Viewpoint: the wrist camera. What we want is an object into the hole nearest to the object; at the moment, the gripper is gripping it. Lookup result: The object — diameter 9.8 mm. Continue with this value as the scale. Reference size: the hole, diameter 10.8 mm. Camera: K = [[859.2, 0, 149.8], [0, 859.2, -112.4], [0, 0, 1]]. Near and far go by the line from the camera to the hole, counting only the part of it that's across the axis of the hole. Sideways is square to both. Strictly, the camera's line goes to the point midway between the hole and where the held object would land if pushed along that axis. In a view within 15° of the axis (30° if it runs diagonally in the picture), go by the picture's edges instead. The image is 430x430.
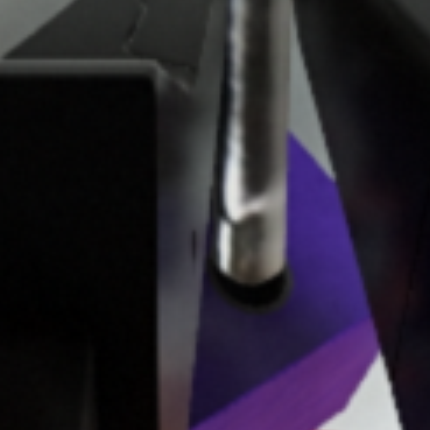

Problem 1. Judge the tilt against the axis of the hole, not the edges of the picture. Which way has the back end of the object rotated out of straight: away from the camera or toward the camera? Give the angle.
Away from the camera, 19°
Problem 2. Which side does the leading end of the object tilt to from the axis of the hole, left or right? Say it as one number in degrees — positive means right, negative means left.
19
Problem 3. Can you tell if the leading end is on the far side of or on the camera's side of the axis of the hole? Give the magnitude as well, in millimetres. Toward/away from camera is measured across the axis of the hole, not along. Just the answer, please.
camera's side, 5 mm
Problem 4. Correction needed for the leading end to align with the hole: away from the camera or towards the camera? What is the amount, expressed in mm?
away, 5 mm
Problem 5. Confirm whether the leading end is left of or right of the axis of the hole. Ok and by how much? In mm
0 mm
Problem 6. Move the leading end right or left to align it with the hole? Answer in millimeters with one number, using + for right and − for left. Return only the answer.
0
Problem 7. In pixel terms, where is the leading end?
(247, 271)
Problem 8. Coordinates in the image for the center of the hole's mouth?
(249, 271)
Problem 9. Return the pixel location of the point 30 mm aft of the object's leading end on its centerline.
(252, 66)
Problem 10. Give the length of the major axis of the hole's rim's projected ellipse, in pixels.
77 px
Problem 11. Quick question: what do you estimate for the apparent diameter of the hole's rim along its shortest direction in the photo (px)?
62 px
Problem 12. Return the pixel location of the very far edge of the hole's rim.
(261, 243)
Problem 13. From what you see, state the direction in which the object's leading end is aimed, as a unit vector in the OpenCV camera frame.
[0.00, 0.99, 0.16]
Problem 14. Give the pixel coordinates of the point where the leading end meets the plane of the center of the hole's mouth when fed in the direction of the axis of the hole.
(236, 298)
